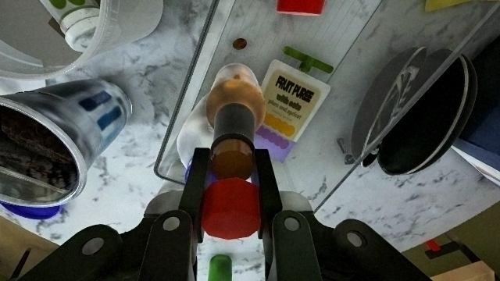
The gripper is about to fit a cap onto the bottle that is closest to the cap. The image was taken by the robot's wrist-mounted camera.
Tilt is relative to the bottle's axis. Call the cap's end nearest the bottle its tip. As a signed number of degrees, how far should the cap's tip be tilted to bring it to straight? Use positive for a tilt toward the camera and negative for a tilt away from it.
-11°
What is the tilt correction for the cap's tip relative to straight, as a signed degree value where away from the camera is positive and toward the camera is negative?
+11°
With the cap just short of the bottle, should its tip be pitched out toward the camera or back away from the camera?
Back away from the camera
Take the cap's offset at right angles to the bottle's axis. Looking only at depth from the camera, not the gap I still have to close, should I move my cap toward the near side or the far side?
Toward the near side.
